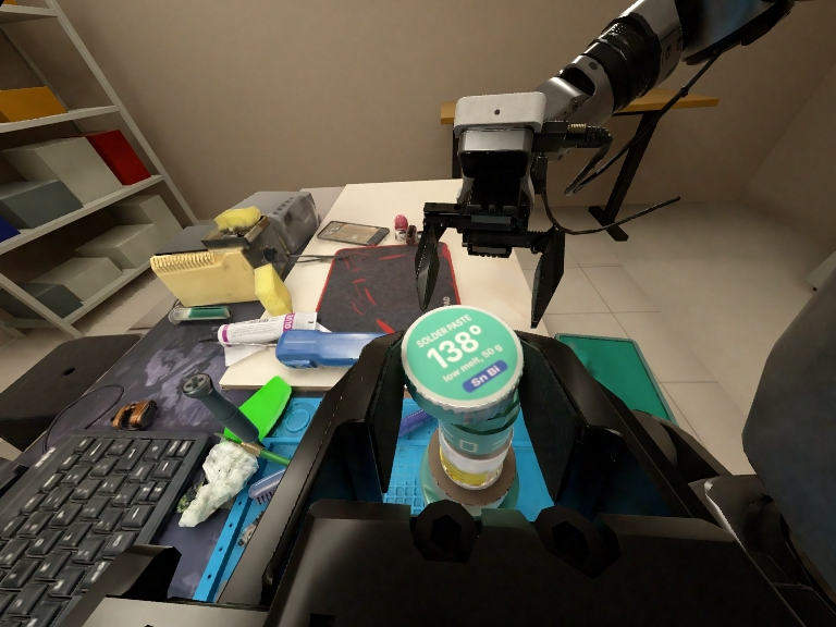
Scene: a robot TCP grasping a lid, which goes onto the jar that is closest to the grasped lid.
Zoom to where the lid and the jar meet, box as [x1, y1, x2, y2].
[370, 280, 580, 490]
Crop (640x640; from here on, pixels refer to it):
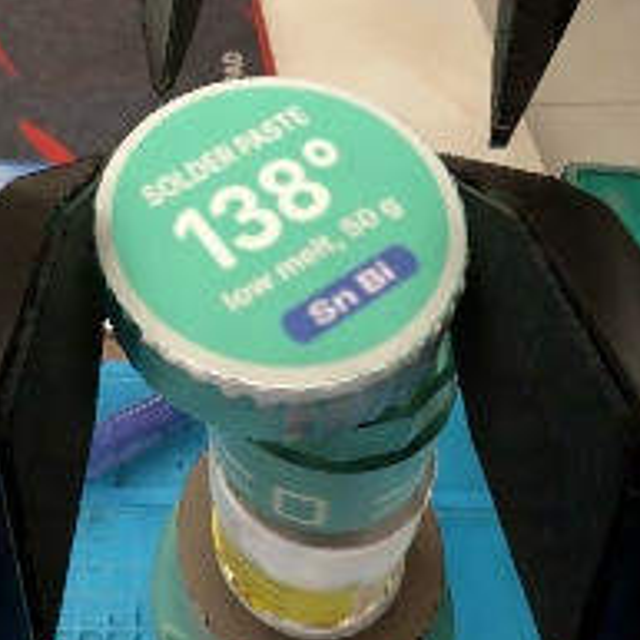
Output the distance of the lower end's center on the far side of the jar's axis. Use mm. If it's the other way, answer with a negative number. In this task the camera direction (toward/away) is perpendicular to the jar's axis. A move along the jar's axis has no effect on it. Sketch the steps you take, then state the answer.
Lower end at [271, 270], jar at [332, 308]
Gap along the axis ≈ 16.2 mm
Pushed straight on, it lands at [266, 346]
Its miss has a component of 48.1 px closer to the camera
Scale that way ≈ 6.88 px/mm
Offset = 48.1 / 6.88 = 7.0 mm
Final answer: -7.0
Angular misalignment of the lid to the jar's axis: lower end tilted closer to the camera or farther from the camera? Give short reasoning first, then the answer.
If it were straight, the lid would be seen about 35° from end-on
It's seen about 31° from end-on
Its top leans 35 - 31 = 4° closer to the camera, so its lower end points farther from the camera
Final answer: Farther
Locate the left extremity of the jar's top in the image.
[207, 289]
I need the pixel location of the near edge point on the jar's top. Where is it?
[323, 429]
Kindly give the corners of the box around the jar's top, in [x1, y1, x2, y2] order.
[206, 210, 462, 431]
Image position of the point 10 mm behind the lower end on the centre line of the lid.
[275, 220]
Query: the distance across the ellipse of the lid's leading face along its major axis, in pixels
348 px
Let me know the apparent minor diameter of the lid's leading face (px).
301 px
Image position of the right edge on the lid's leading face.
[448, 298]
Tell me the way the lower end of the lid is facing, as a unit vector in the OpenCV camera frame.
[0.07, 0.66, 0.74]
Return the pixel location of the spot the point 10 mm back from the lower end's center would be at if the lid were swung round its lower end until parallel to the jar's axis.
[274, 214]
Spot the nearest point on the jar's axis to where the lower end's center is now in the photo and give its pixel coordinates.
[344, 230]
